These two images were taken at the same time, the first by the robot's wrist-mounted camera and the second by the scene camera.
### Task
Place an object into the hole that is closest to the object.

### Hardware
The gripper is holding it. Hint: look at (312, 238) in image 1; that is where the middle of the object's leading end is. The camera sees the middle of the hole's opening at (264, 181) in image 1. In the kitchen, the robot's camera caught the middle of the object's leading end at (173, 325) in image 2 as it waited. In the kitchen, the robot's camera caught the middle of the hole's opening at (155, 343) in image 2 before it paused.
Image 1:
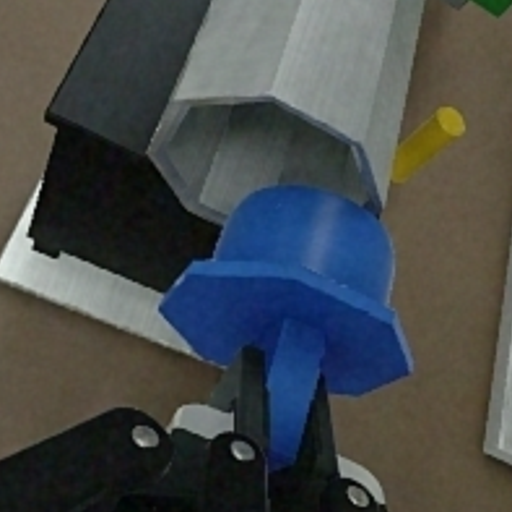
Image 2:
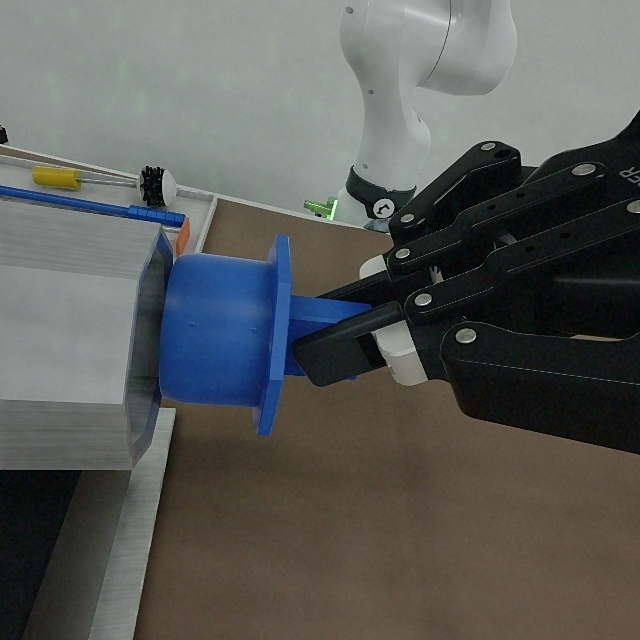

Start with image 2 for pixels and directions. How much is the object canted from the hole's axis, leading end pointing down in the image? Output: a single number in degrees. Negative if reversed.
0

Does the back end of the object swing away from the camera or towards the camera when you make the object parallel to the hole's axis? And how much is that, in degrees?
1 degree away

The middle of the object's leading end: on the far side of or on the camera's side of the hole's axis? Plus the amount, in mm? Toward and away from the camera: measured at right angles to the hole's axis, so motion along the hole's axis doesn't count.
23 mm to the far side

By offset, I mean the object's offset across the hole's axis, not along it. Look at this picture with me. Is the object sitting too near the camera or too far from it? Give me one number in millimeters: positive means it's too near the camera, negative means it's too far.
-23 mm
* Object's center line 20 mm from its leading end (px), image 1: (295, 299)
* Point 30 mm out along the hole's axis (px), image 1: (233, 281)
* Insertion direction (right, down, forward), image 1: [0.21, -0.85, 0.48]
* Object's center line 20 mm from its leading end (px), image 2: (236, 331)
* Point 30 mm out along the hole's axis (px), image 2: (268, 352)
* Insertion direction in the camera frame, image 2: [-0.97, -0.09, -0.23]
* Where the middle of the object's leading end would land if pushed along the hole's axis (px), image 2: (169, 325)
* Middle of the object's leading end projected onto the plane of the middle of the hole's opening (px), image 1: (313, 234)

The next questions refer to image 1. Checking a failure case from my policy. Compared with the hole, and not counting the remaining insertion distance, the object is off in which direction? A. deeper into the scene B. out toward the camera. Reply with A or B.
A

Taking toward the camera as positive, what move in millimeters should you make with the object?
18 mm
